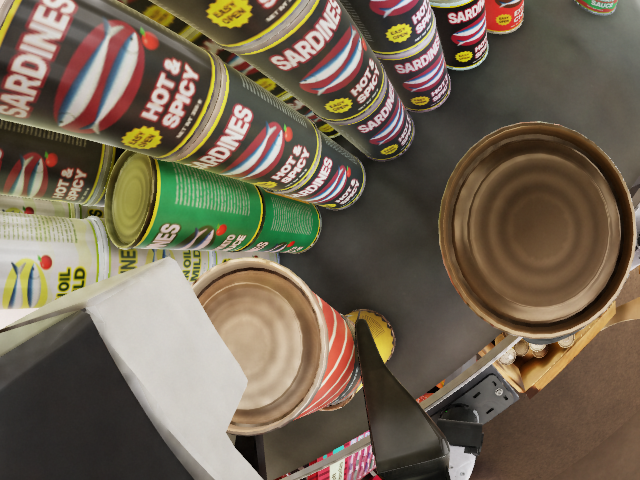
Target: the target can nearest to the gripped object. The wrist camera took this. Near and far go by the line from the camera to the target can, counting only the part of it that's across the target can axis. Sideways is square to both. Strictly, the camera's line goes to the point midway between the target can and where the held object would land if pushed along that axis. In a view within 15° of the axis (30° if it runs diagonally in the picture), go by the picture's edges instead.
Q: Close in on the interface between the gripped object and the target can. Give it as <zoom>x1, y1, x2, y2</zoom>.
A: <zoom>160, 150, 490, 480</zoom>
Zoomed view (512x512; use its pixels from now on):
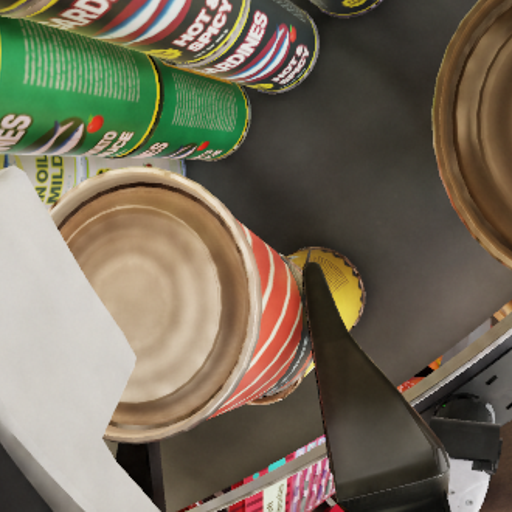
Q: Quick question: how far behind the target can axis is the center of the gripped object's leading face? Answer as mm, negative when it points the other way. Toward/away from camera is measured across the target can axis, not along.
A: -18.9
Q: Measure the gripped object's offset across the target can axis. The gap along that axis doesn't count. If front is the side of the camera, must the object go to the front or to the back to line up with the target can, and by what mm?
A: To the back, 18.9 mm.
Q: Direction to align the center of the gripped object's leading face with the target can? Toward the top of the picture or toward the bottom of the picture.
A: Down
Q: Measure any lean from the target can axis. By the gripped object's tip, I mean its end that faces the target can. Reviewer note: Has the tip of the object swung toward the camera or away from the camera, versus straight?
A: The tip has swung 20° away from the camera.
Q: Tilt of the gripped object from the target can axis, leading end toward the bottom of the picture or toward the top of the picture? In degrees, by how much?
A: Down, 9°
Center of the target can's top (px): (243, 344)
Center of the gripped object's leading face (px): (246, 322)
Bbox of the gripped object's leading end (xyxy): [174, 248, 323, 398]
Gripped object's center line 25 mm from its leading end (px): (223, 319)
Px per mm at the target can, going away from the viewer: 2.1
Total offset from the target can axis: 19.9 mm
